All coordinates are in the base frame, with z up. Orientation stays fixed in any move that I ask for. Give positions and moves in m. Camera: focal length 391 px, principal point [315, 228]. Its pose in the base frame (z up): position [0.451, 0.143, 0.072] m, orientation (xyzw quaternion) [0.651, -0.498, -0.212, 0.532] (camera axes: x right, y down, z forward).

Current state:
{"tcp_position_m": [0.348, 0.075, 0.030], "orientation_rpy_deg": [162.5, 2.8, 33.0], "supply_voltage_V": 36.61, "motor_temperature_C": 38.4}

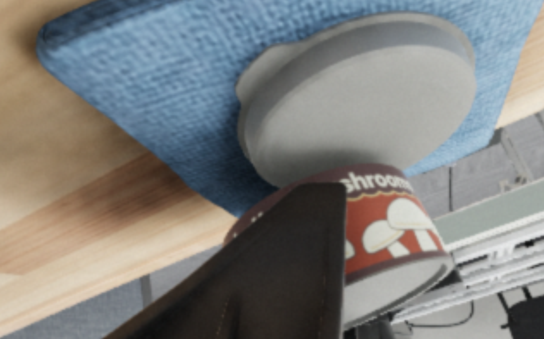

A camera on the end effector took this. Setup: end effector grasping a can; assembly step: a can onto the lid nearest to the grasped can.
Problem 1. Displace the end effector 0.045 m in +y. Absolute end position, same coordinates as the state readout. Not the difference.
[0.348, 0.120, 0.030]
